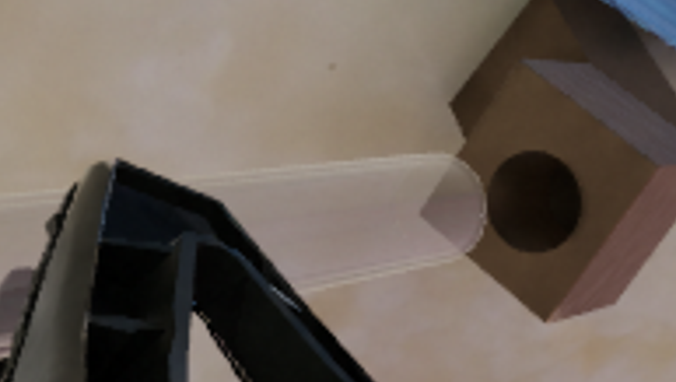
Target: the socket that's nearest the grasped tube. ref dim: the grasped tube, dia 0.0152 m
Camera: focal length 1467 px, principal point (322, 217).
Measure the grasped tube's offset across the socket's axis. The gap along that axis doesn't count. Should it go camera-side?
Yes.
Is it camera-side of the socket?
No.
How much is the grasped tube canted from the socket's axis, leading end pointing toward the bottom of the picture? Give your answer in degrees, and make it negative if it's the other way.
-1
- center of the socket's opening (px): (533, 202)
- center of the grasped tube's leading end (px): (437, 207)
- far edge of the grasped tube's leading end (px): (390, 213)
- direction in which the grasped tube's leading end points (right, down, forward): [0.53, -0.08, 0.84]
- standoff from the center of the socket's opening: 28 mm
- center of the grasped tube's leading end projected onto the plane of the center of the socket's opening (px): (522, 197)
